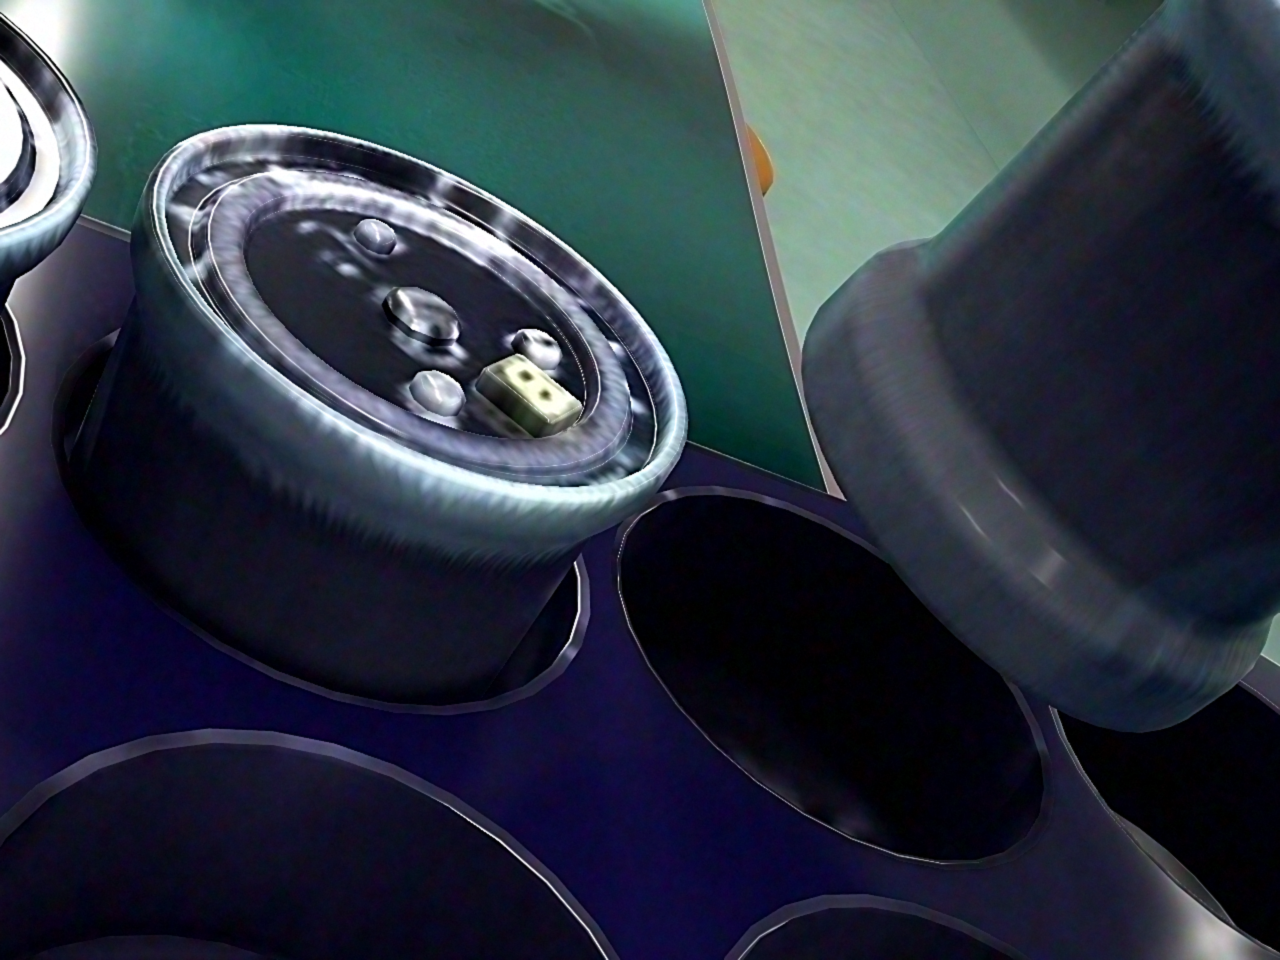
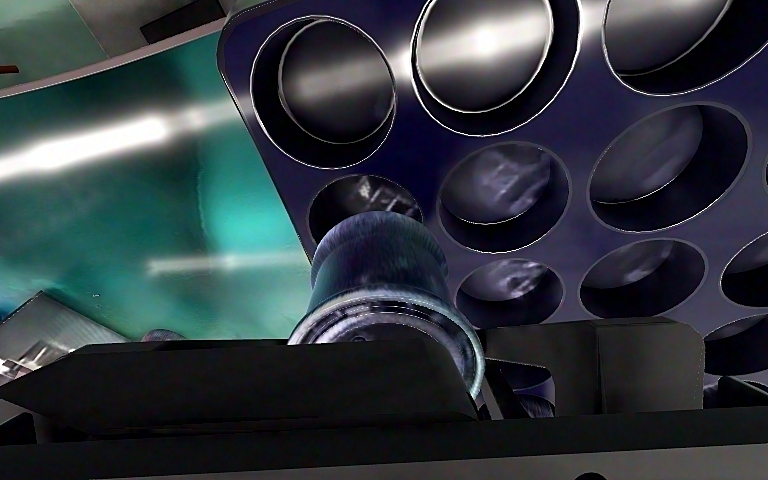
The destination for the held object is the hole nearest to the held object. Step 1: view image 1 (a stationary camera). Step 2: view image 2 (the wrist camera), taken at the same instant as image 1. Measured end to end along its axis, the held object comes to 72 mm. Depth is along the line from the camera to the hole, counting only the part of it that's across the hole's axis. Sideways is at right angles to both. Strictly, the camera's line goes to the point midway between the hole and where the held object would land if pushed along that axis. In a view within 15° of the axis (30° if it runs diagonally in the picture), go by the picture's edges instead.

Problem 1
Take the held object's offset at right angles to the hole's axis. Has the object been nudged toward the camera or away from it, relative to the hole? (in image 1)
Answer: Toward it
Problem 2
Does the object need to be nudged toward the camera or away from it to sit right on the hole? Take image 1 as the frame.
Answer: Away from it
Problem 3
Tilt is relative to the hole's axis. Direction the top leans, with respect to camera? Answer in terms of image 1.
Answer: Toward the camera.
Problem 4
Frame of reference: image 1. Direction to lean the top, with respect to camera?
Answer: Away from the camera.
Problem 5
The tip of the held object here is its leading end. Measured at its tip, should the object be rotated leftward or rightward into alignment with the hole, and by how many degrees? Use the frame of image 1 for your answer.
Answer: Rightward, 10.7°
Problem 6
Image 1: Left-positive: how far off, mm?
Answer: -5.0 mm
